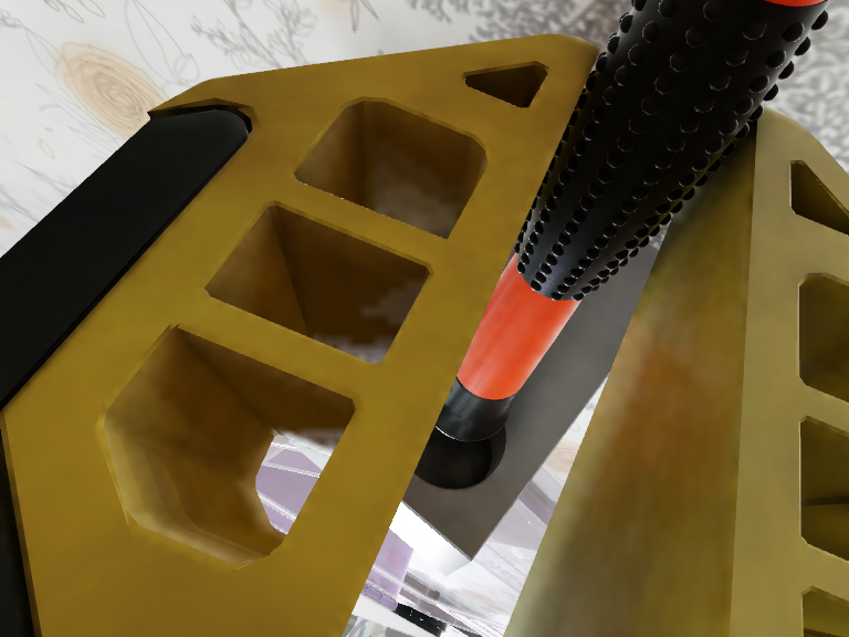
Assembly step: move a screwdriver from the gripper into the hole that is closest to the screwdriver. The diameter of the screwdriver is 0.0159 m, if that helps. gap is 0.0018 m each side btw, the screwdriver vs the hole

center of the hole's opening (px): (451, 433)
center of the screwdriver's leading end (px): (465, 400)
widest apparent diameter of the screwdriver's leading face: 90 px
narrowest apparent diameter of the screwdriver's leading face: 81 px
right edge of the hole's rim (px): (506, 435)
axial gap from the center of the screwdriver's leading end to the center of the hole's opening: 1 mm
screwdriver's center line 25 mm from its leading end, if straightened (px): (496, 348)
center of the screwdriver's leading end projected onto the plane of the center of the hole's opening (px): (463, 403)

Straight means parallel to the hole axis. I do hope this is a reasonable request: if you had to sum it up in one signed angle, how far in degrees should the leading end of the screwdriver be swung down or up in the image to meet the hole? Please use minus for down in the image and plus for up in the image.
+2°

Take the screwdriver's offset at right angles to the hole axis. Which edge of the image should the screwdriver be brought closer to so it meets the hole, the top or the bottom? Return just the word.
bottom

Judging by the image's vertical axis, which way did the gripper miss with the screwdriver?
Up

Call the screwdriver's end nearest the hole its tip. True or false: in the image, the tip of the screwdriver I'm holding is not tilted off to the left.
False

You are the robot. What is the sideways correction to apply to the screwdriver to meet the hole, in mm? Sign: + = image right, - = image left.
-2 mm

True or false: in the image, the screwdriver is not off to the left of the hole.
True
